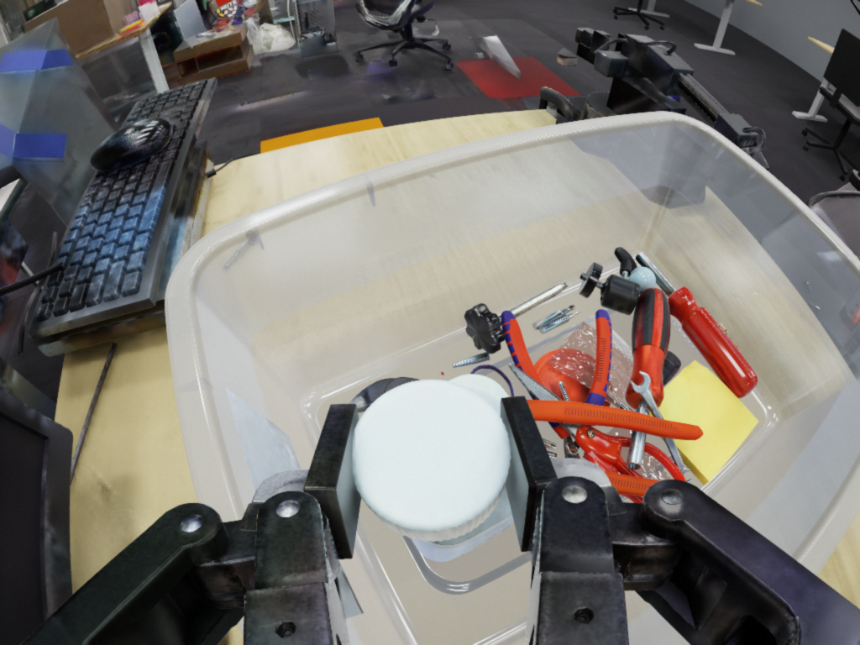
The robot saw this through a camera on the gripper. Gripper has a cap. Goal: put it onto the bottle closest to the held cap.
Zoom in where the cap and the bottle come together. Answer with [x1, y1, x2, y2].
[310, 355, 600, 645]
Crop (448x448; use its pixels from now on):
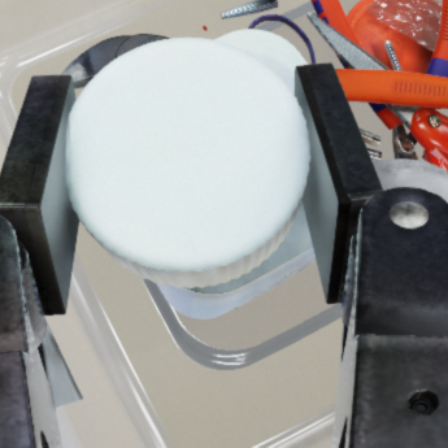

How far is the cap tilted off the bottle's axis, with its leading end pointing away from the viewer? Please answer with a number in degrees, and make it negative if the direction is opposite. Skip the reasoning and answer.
1.5

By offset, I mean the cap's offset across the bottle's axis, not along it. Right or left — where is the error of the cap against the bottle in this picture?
Left

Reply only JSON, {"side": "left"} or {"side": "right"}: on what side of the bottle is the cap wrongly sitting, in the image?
{"side": "left"}

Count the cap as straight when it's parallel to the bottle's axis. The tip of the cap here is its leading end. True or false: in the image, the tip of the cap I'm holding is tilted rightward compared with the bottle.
True

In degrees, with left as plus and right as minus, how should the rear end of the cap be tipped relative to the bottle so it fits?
-3.7°

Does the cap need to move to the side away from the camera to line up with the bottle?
Yes

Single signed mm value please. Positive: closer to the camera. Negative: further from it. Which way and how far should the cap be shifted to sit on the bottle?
-18

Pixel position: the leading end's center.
(191, 180)

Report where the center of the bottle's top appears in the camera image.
(242, 110)

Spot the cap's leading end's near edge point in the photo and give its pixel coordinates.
(173, 287)

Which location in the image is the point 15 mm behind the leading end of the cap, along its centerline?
(185, 156)

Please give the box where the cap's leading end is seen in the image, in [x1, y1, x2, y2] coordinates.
[82, 80, 301, 288]

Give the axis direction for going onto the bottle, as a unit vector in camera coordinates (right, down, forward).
[0.00, 0.58, 0.81]

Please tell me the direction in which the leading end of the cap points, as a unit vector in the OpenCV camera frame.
[0.06, 0.57, 0.82]

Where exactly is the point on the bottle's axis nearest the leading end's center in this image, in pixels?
(245, 97)

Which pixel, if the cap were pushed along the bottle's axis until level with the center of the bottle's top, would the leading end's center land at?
(190, 190)

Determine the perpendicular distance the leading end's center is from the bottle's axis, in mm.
20
